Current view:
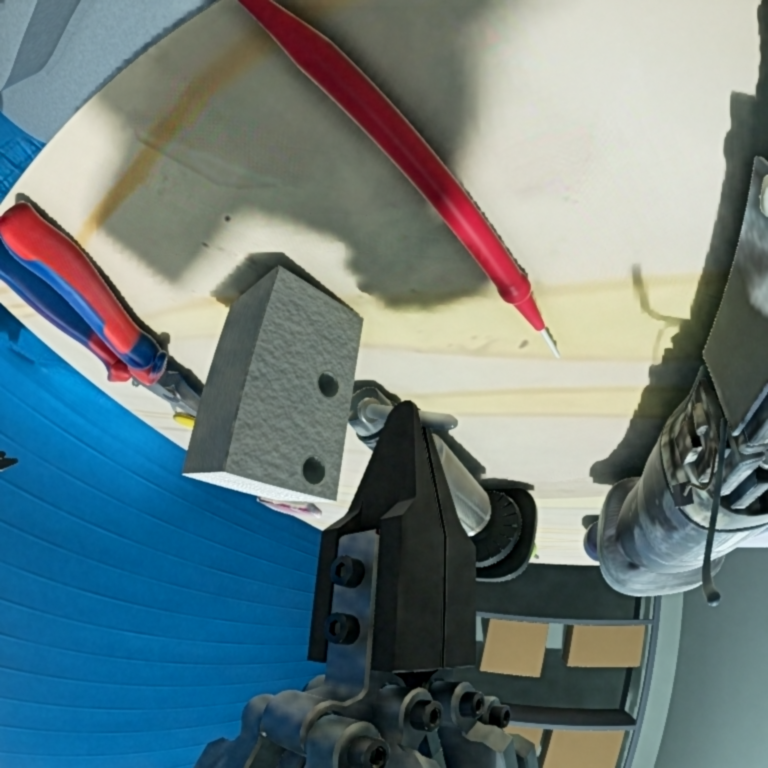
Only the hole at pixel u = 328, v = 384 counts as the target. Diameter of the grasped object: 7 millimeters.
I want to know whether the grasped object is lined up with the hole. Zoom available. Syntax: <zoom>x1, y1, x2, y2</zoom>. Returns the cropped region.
<zoom>250, 290, 460, 500</zoom>
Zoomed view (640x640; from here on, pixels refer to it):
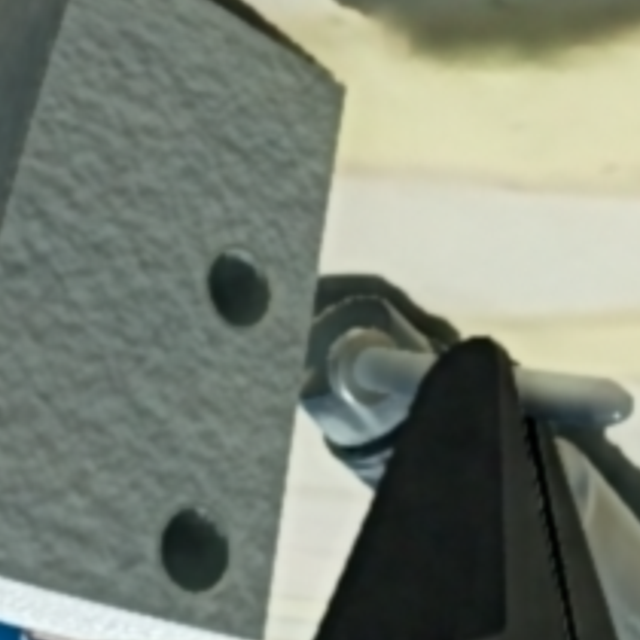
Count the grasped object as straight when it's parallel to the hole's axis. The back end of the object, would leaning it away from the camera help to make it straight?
Yes
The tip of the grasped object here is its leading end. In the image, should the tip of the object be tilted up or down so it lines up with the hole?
down
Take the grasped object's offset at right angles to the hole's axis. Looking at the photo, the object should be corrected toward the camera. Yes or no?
No
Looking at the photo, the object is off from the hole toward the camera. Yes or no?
Yes
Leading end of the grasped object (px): (351, 365)
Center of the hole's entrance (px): (239, 288)
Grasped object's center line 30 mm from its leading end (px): (606, 403)
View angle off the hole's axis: 41 degrees
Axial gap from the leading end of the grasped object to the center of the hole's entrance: 15 mm
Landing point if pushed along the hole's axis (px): (245, 390)
